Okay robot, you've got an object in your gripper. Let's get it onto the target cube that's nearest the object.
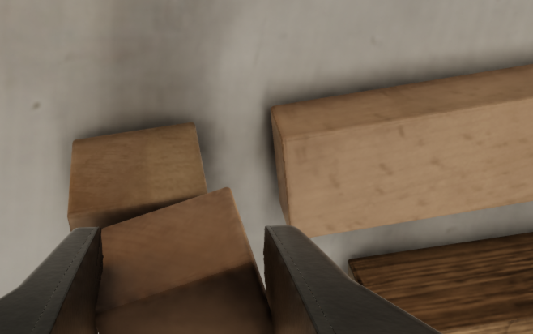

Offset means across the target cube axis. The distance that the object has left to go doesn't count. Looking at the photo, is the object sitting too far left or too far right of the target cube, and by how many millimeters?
Too far right, 8 mm
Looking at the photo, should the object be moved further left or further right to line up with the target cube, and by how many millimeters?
Further left, 8 mm
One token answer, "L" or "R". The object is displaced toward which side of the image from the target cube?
R
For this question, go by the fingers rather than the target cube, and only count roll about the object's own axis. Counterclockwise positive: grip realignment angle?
-17°
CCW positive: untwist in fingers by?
-17°
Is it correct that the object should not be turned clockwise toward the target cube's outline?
No
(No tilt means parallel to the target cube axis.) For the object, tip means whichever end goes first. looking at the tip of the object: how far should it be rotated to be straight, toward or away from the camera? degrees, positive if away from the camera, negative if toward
-10°
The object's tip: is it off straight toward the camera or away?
Away, by 10°.
